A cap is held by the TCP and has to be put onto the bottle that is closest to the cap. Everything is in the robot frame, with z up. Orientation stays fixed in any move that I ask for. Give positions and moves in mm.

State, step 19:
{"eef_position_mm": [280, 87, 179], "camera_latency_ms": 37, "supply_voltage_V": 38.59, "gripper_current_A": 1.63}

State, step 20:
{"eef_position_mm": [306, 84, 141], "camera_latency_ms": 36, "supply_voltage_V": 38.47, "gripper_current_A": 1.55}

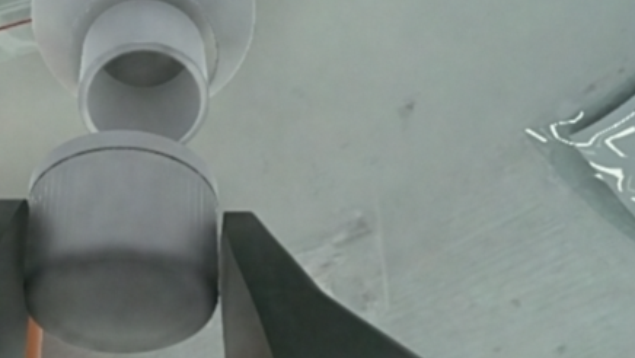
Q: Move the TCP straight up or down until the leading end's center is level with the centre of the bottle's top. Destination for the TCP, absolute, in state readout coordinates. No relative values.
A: [306, 84, 111]
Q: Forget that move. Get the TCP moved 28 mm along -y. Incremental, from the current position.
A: [0, -28, 0]
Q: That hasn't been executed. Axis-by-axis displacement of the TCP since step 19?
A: [26, -3, -38]
